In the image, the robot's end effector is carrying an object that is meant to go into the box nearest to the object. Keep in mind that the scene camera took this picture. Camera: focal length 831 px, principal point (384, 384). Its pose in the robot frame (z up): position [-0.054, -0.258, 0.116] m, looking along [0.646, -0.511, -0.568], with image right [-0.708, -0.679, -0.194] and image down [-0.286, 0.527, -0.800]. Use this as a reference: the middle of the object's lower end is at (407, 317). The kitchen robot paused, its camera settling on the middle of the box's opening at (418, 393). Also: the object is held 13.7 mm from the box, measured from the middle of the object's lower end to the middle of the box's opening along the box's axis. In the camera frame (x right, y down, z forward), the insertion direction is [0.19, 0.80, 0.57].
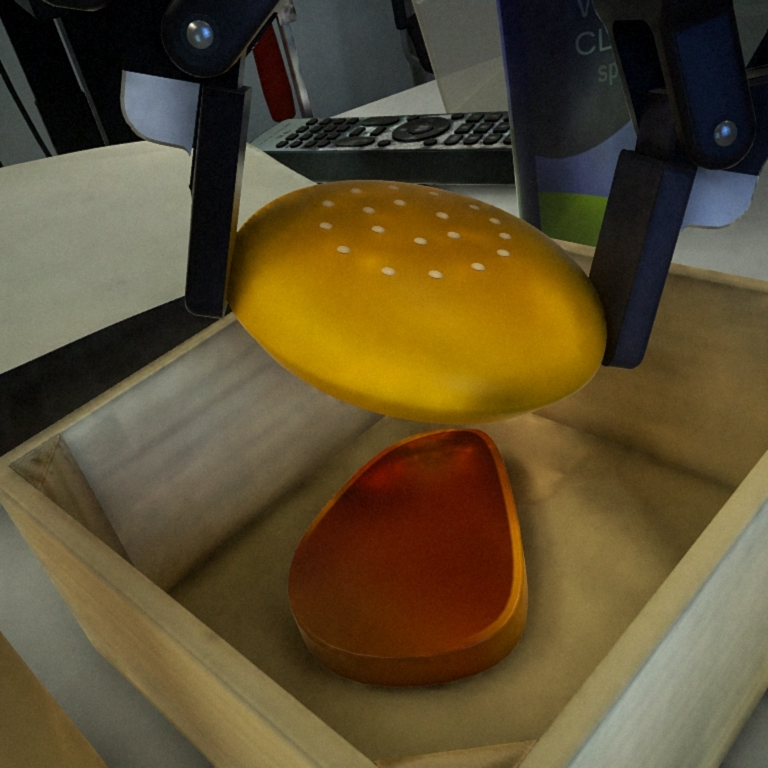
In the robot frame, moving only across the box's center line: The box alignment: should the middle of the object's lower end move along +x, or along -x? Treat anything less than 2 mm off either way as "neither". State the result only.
-x
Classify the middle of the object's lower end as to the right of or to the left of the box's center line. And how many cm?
Right, 0.10 cm
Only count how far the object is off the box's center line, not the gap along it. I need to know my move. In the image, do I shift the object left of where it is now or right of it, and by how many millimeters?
Left of it, 1.0 mm
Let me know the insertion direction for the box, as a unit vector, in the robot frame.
[0.00, 0.00, -1.00]
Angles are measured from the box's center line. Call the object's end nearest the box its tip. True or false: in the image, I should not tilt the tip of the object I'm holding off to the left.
True
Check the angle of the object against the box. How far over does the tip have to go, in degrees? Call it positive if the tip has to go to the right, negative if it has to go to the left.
+21°
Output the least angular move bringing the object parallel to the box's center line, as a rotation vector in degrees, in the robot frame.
[-15, 15, 0]
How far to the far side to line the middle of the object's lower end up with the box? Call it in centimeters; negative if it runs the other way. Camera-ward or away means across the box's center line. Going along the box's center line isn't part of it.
-0.66
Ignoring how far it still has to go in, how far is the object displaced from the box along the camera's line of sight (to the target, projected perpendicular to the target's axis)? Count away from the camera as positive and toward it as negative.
+6.6 mm
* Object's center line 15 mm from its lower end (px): (423, 248)
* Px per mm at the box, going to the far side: 2.9
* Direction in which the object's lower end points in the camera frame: [-0.17, 0.80, 0.57]
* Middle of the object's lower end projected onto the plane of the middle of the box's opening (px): (419, 373)
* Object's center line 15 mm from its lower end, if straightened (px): (393, 248)
